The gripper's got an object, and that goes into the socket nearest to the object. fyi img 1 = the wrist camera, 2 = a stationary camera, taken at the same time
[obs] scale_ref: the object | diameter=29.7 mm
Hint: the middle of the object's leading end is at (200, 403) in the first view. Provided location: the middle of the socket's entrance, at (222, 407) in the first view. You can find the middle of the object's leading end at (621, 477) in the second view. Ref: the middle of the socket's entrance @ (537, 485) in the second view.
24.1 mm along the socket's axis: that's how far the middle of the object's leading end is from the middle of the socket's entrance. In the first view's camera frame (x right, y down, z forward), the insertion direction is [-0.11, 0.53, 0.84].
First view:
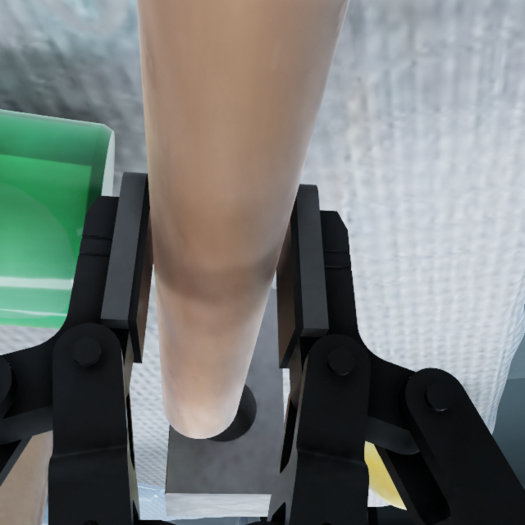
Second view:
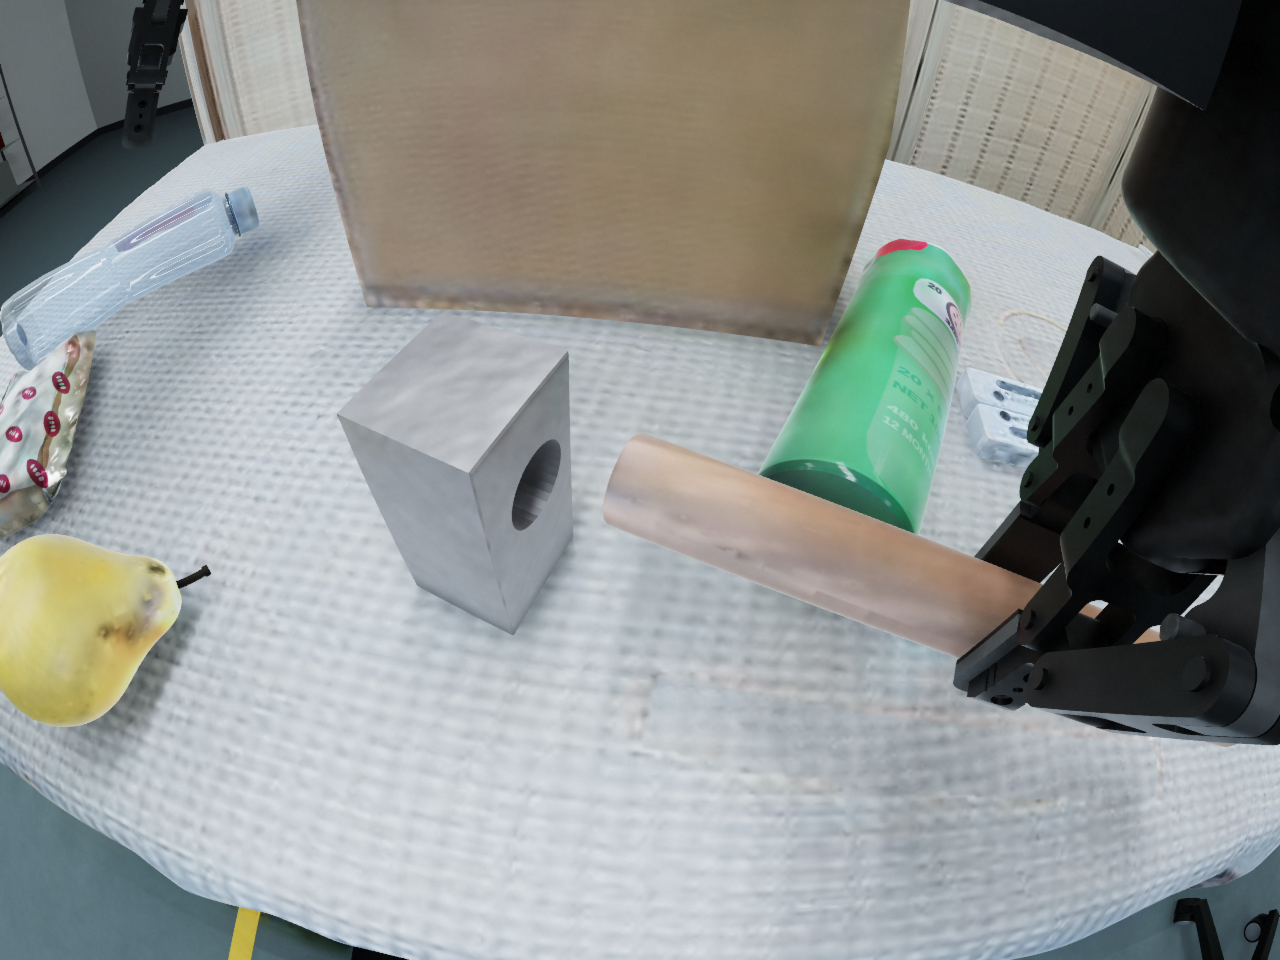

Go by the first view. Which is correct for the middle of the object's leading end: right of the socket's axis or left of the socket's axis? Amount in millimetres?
9 mm left

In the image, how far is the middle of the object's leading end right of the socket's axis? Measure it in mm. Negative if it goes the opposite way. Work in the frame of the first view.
-9

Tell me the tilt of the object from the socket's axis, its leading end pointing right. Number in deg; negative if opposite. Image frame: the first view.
0

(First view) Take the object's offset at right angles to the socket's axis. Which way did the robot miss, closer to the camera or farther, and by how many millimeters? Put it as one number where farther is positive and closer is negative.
-8 mm

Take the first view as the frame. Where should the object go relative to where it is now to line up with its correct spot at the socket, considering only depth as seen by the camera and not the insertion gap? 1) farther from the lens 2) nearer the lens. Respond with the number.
1

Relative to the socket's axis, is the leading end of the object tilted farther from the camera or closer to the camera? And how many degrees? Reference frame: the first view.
1 degree farther

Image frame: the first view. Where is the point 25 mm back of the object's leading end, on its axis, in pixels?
(202, 382)

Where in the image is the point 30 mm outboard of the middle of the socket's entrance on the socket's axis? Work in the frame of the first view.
(226, 382)

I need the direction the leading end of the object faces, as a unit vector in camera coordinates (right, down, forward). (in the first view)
[-0.12, 0.51, 0.85]

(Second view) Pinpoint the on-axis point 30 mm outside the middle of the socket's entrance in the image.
(624, 521)

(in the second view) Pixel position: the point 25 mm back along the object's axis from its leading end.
(699, 506)

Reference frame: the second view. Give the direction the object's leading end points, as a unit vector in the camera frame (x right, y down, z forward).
[-0.91, -0.35, 0.22]

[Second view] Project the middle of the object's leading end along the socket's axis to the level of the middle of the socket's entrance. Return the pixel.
(551, 449)

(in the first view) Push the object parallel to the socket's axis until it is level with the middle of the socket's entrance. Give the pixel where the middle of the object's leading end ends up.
(199, 422)
